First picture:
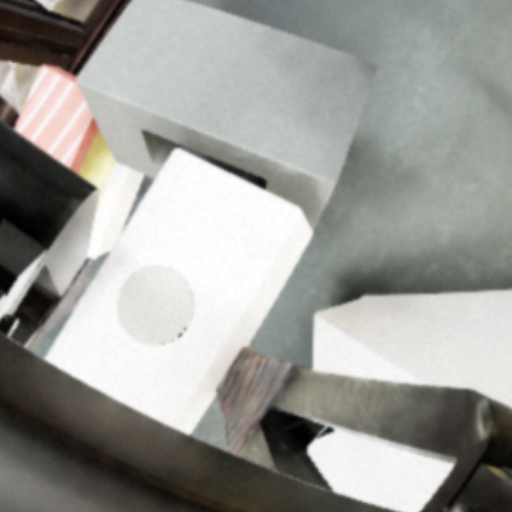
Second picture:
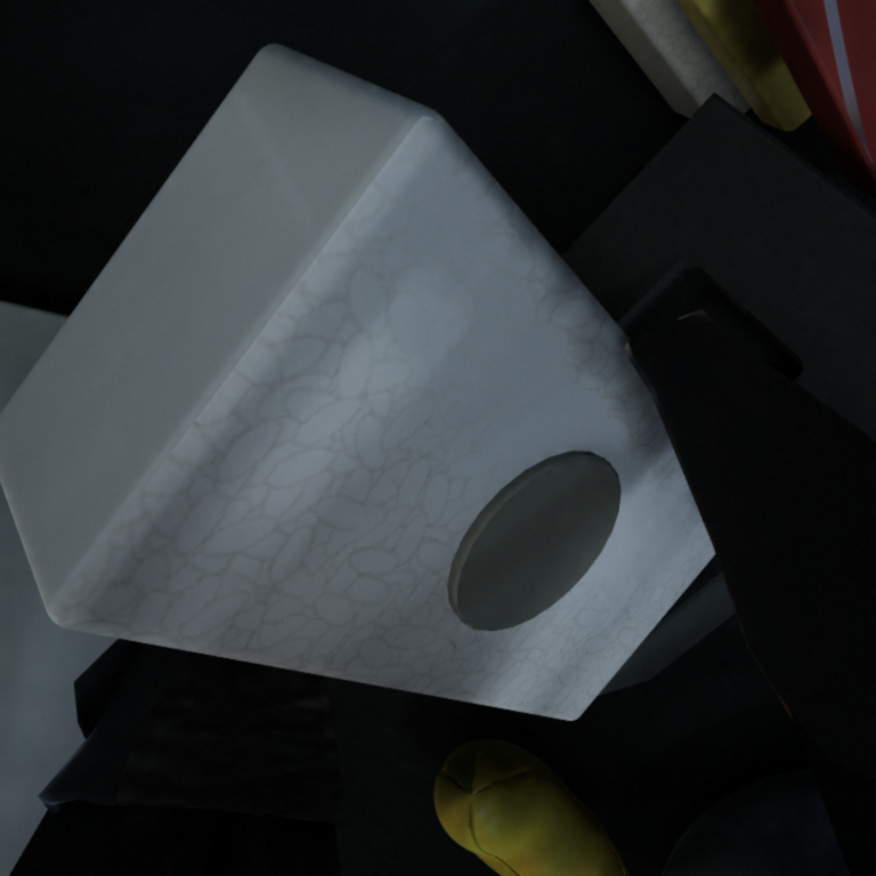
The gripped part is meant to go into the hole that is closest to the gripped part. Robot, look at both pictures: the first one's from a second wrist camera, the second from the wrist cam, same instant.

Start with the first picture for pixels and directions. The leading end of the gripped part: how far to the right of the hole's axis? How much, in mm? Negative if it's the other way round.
+12.4
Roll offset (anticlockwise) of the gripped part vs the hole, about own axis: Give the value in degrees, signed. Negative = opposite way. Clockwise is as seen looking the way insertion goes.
+13
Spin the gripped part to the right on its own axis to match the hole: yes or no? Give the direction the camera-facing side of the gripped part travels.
Yes
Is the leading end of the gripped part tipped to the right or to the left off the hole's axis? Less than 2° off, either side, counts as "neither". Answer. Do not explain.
Right
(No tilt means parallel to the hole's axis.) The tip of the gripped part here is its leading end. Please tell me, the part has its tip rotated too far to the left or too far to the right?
Too far to the right.
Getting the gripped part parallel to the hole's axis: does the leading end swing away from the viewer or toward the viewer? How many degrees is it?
Away, 11°
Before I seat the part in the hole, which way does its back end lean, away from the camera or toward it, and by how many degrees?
Away from the camera, by 11 degrees.
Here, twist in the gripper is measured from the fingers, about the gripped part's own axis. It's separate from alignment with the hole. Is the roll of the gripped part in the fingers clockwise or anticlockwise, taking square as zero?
Anticlockwise
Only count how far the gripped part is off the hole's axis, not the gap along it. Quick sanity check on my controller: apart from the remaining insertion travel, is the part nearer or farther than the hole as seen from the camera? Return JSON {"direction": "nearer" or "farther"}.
{"direction": "nearer"}
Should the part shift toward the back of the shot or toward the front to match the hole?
Toward the back
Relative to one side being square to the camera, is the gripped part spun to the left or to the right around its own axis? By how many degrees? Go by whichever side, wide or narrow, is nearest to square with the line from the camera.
Left, 22°
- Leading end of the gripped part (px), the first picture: (246, 189)
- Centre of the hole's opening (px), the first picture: (204, 170)
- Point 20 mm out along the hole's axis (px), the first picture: (172, 231)
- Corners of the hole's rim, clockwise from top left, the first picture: (140, 128), (267, 179), (262, 209), (152, 163)
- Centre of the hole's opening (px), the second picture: (638, 407)
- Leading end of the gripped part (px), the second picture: (607, 559)
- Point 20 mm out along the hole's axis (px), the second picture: (580, 376)
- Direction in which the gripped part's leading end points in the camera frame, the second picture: [0.56, 0.35, 0.75]
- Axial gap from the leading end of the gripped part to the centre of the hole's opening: 5.7 mm
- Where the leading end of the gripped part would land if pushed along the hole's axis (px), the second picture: (622, 560)
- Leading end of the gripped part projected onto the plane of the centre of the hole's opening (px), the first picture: (255, 170)
